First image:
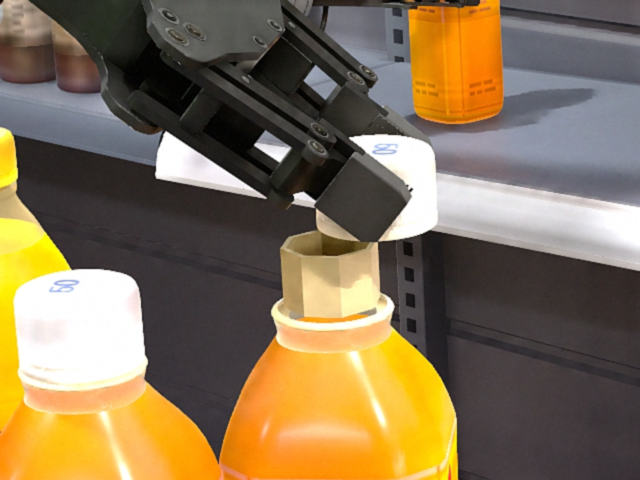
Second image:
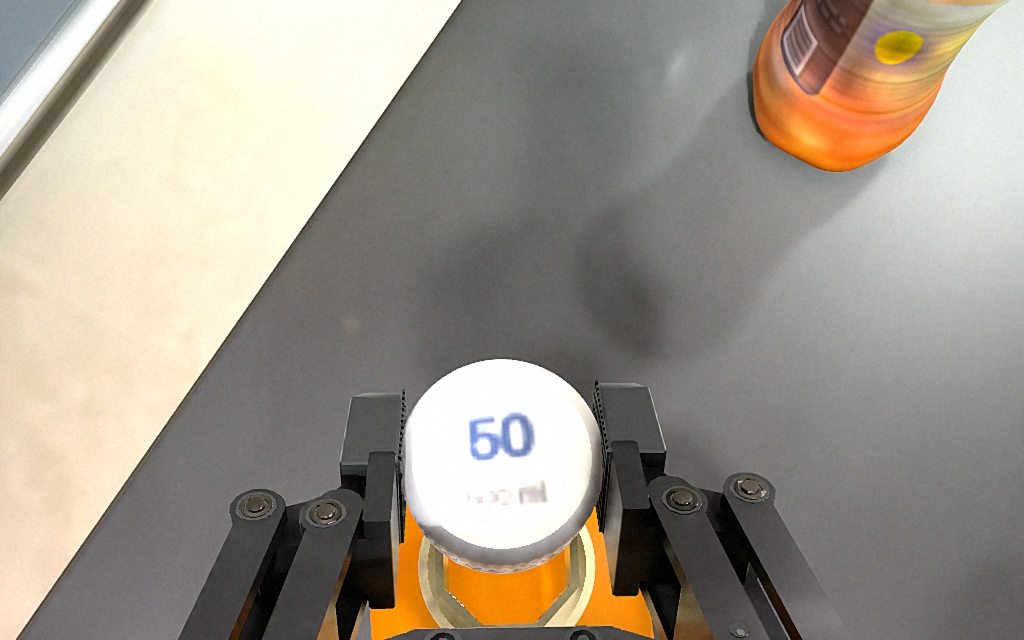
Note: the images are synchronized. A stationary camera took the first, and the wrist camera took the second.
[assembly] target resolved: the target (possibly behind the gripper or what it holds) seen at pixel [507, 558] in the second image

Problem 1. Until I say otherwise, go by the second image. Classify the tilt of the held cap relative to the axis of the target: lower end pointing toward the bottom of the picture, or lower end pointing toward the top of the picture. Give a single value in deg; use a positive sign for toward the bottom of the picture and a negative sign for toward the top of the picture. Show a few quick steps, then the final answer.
Lower end at [500, 476]
20 mm back along its center line: [501, 457]
If it were straight, that would be at [500, 458]
The difference has a component of 1.1 px toward the top of the picture
At about 6.5 px/mm, that's 1.1 / 6.5 = 0.2 mm
Its top leans asin(0.2 / 20) = 1° that way, so its lower end points toward the bottom of the picture
=> 1

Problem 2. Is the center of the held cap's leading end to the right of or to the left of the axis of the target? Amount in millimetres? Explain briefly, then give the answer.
Lower end at [500, 476], target at [507, 558]
Gap along the axis ≈ 5.6 mm
Pushed straight on, it lands at [500, 481]
Its miss has a component of 6.2 px to the left
Scale that way ≈ 5.73 px/mm
Offset = 6.2 / 5.73 = 1.1 mm
=> 1.1 mm left

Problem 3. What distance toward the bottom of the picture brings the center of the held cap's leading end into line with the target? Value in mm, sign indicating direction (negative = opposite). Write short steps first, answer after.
Lower end at [500, 476], target at [507, 558]
Gap along the axis ≈ 5.6 mm
Pushed straight on, it lands at [500, 481]
Its miss has a component of 77.0 px toward the top of the picture
Scale that way ≈ 5.8 px/mm
Offset = 77.0 / 5.8 = 13.3 mm
=> 13.3
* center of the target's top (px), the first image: [329, 243]
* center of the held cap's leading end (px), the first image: [377, 223]
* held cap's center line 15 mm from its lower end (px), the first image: [374, 169]
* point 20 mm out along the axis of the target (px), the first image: [325, 171]
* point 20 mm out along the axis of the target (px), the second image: [507, 549]
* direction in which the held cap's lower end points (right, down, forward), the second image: [-0.02, 0.29, 0.96]
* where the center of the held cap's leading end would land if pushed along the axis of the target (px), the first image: [378, 243]

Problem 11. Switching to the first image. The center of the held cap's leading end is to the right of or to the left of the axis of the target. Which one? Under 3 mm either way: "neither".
right

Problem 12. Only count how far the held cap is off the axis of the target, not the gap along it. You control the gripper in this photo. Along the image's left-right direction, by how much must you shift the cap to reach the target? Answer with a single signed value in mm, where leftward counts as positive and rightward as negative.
+13.1 mm
